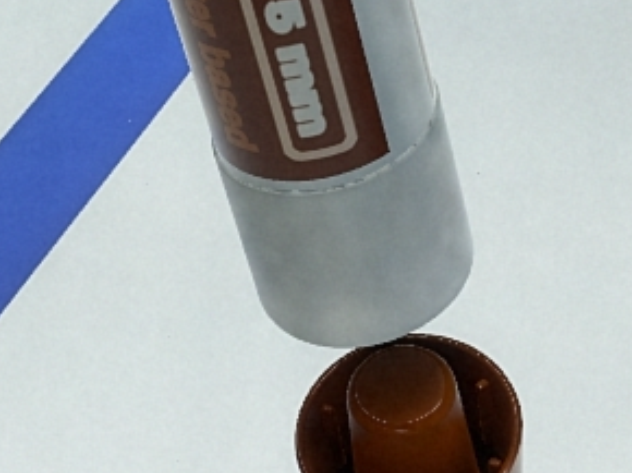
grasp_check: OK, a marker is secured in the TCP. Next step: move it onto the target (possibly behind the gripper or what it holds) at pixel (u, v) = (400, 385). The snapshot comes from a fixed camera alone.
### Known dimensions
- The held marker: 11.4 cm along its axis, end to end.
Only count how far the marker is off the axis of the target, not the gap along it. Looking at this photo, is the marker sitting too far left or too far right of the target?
It's sitting too far left.
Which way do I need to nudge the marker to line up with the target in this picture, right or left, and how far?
Right, 1 mm
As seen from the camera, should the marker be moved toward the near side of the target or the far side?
near
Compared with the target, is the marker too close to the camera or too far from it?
Too far
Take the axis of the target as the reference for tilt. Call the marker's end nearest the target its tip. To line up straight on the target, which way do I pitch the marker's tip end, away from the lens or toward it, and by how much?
Away from the lens, 7°
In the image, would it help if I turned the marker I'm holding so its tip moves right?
No
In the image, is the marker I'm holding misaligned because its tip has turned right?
Yes
